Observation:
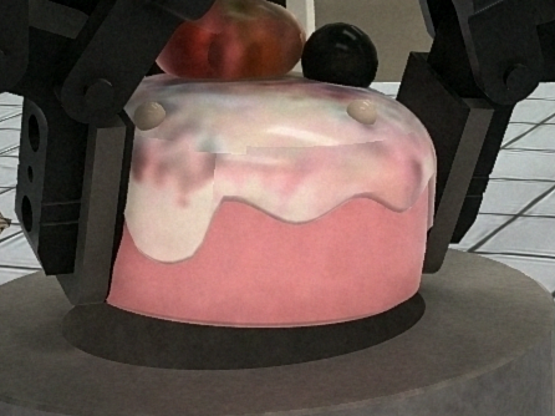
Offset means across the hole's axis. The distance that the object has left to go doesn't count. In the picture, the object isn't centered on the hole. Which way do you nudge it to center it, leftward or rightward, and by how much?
Leftward, 1.0 mm
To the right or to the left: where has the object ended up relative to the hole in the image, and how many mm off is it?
To the right, 1.0 mm
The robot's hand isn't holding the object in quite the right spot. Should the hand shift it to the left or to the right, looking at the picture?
It should shift it to the left.
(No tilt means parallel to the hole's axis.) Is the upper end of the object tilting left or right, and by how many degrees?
Right, 5.0 degrees
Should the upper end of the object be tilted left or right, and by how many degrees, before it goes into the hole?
Left, 5.0 degrees
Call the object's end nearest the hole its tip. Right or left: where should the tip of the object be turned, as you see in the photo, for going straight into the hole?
right
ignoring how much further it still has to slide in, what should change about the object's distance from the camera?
make it farther
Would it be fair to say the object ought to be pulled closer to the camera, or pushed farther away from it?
pushed
